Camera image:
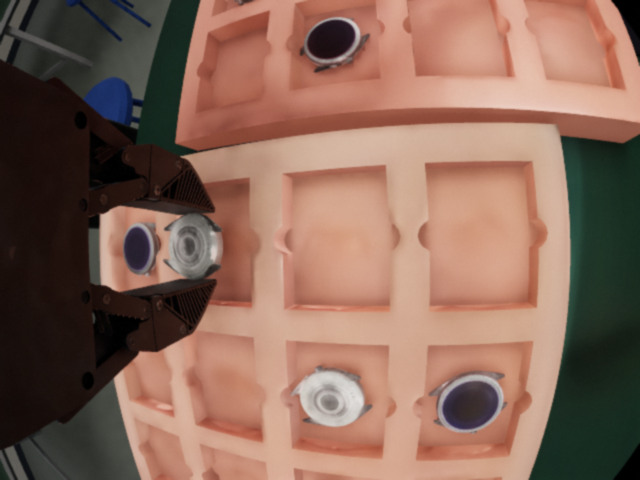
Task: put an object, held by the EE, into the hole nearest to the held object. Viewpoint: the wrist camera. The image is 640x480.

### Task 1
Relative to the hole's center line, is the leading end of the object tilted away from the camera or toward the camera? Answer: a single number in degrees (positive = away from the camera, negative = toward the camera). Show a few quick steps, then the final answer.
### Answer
Leading end at [198, 246]
10 mm back along its center line: [188, 246]
If it were straight, that would be at [188, 246]
The difference has a component of 0.0 px away from the camera
At about 1.19 px/mm, that's 0.0 / 1.19 = 0.0 mm
Its back end leans asin(0.0 / 10) = 0° that way
So: 0

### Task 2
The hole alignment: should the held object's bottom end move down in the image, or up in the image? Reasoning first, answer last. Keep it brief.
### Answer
Leading end at [198, 246], hole at [210, 243]
Gap along the axis ≈ 3.0 mm
Pushed straight in, it lands at [201, 246]
Its miss has a component of 2.2 px down in the image
Scale that way ≈ 1.55 px/mm
Offset = 2.2 / 1.55 = 1.4 mm
So: Up

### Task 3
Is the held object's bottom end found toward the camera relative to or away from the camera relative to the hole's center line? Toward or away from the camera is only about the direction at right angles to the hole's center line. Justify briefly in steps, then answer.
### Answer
Leading end at [198, 246], hole at [210, 243]
Gap along the axis ≈ 3.0 mm
Pushed straight in, it lands at [201, 246]
Its miss has a component of 9.6 px away from the camera
Scale that way ≈ 1.2 px/mm
Offset = 9.6 / 1.2 = 8.0 mm
So: Away
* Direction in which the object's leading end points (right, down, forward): [0.30, 0.00, 0.95]
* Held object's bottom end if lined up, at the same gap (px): [208, 243]
